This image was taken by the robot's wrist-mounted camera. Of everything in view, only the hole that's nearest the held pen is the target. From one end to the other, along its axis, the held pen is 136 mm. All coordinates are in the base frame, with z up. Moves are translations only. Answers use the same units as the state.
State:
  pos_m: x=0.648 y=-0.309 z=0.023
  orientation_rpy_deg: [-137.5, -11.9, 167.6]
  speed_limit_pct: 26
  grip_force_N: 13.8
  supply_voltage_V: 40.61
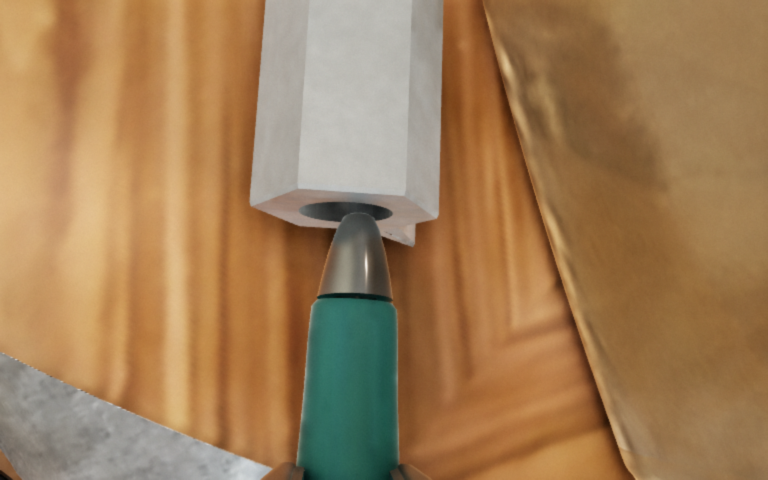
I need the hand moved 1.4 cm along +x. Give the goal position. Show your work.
Now at x=0.648 y=-0.309 z=0.023
Move by x=0.014 y=0.000 z=0.000
x: 0.648 + 0.014 = 0.662
y: -0.309 + 0.000 = -0.309
z: 0.023 + 0.000 = 0.023
Answer: x=0.662 y=-0.309 z=0.023
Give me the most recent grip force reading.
13.8 N
